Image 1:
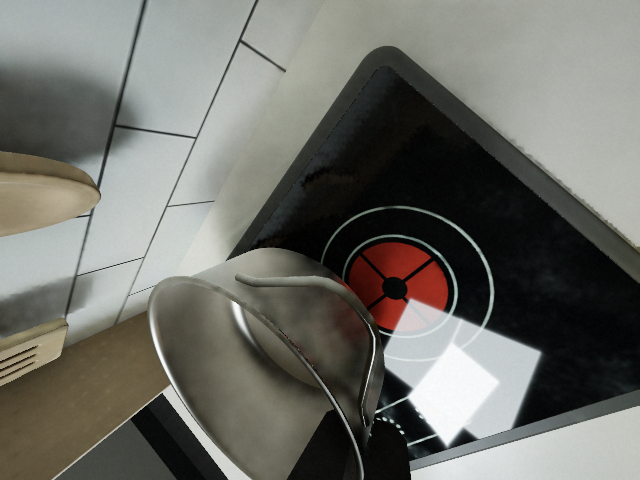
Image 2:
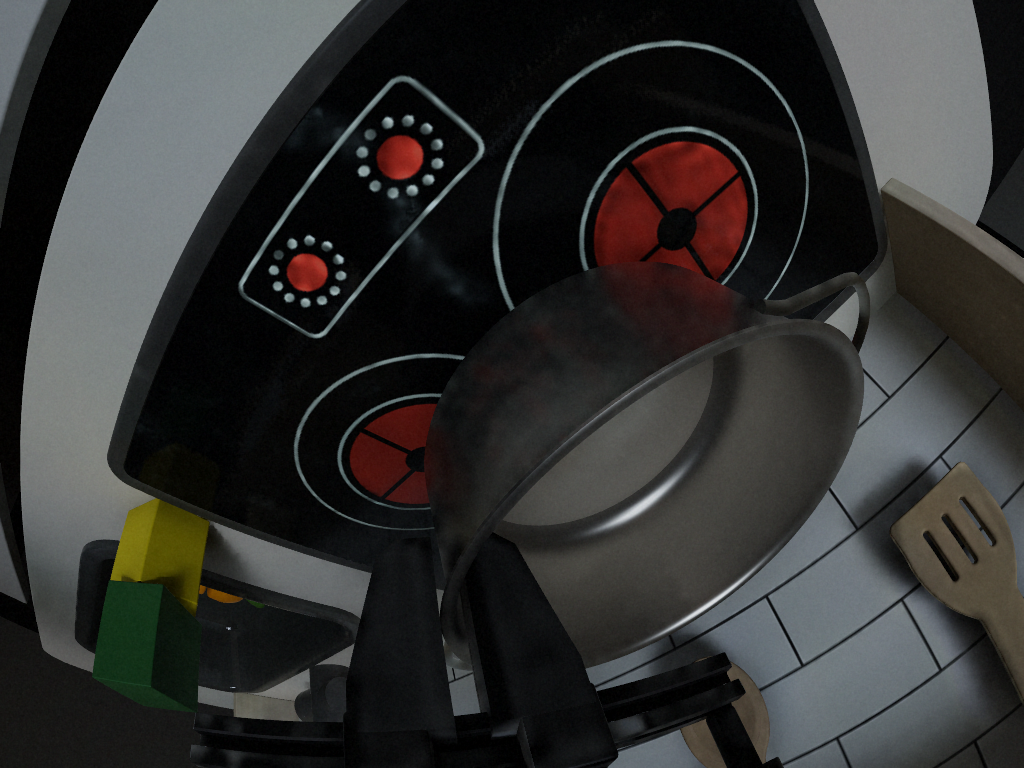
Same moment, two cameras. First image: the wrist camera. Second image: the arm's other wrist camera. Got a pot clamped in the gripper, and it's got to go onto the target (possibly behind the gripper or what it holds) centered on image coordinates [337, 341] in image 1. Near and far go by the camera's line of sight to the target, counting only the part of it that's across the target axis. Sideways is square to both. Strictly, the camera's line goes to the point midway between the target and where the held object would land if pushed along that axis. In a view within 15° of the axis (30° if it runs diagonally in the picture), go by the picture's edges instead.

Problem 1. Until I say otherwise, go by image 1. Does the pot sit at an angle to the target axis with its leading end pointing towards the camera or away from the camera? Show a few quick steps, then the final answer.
Leading end at (298, 327)
50 mm back along its center line: (236, 397)
If it were straight, that would be at (242, 391)
The difference has a component of 9.8 px away from the camera
At about 1.37 px/mm, that's 9.8 / 1.37 = 7.2 mm
Its tail end leans asin(7.2 / 50) = 8° that way, so its leading end points towards the camera
So: Towards
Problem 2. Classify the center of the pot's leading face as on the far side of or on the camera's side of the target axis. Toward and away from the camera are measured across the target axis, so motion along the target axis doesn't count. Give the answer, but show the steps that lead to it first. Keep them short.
Image 1: leading end at (298, 327), target at (337, 341)
Image 2: leading end at (596, 423), target at (530, 347)
Let g be the gap along the axis, d the offset away from image 1's camera, and s the offset to the right in image 1
s ≈ -24.6 mm
In image 1 it looks 5.7 mm out along the axis: 0.67 g + 0.74 d + 0.08 s = 5.7
In image 2 it looks 29.9 mm out along the axis: 0.64 g - 0.43 d - 0.64 s = 29.9
Solving: g = 18.1 mm, d = -6.0 mm
So: Camera's side
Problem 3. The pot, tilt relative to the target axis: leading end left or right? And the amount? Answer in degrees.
1° right
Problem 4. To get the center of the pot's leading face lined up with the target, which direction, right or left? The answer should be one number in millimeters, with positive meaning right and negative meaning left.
+24.6
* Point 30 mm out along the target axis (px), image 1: (317, 374)
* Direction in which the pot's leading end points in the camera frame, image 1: [0.49, -0.34, 0.80]
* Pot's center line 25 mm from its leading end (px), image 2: (637, 477)
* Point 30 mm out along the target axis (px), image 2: (561, 415)
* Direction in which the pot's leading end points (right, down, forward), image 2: [-0.33, -0.54, 0.78]
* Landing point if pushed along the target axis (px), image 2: (576, 386)
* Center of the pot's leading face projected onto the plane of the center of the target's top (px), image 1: (311, 312)
